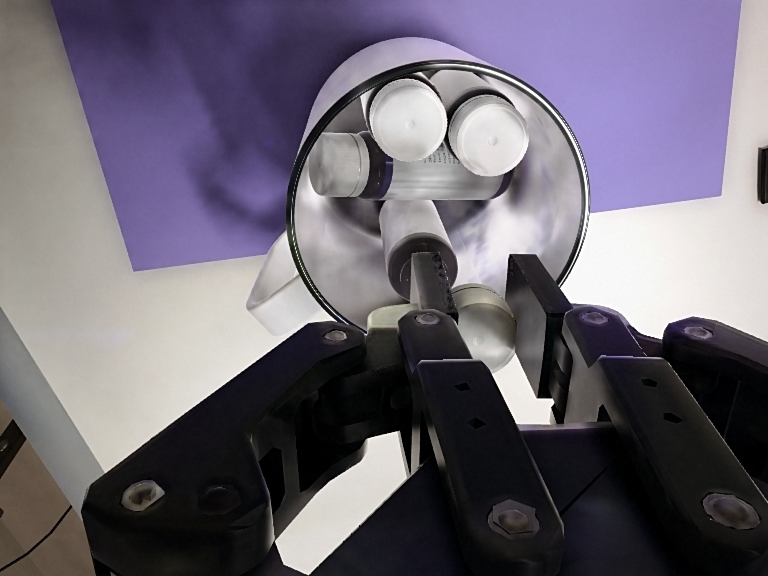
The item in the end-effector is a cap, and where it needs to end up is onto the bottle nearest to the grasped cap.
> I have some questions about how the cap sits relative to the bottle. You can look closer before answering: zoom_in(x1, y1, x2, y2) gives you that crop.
zoom_in(350, 210, 570, 430)
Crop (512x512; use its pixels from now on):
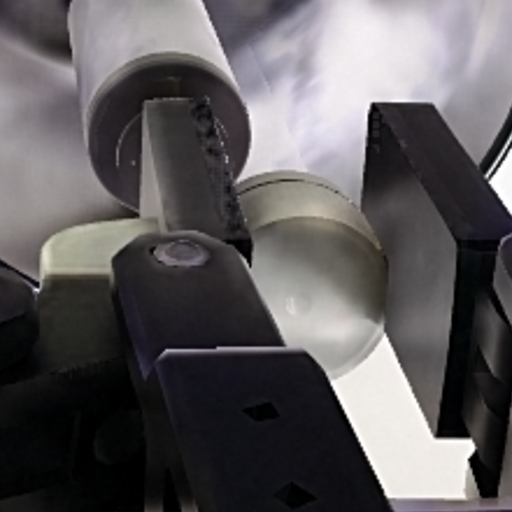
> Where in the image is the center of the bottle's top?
(176, 167)
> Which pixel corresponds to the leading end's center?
(279, 256)
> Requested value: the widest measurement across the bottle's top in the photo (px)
116 px
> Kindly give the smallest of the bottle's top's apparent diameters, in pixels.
105 px
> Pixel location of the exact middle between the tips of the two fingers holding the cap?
(281, 181)
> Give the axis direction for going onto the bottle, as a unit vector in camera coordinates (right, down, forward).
[-0.05, -0.41, 0.91]
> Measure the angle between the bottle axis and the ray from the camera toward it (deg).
25°
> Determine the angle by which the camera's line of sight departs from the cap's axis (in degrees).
25°
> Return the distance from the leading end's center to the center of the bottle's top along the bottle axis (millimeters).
35.3 mm
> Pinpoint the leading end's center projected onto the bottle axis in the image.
(210, 288)
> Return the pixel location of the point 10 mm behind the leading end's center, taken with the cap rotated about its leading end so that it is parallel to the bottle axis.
(294, 297)
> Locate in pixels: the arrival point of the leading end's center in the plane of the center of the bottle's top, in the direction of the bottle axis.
(235, 139)
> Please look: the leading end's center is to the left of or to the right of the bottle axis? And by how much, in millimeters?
right, 8.9 mm
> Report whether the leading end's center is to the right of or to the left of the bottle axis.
right
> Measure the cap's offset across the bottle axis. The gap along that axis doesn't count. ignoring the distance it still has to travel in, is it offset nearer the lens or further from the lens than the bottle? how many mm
nearer the lens, 1.3 mm
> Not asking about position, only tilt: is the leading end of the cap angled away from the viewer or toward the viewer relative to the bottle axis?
away
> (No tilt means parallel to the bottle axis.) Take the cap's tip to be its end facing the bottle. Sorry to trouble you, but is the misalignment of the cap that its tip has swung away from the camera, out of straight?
Yes
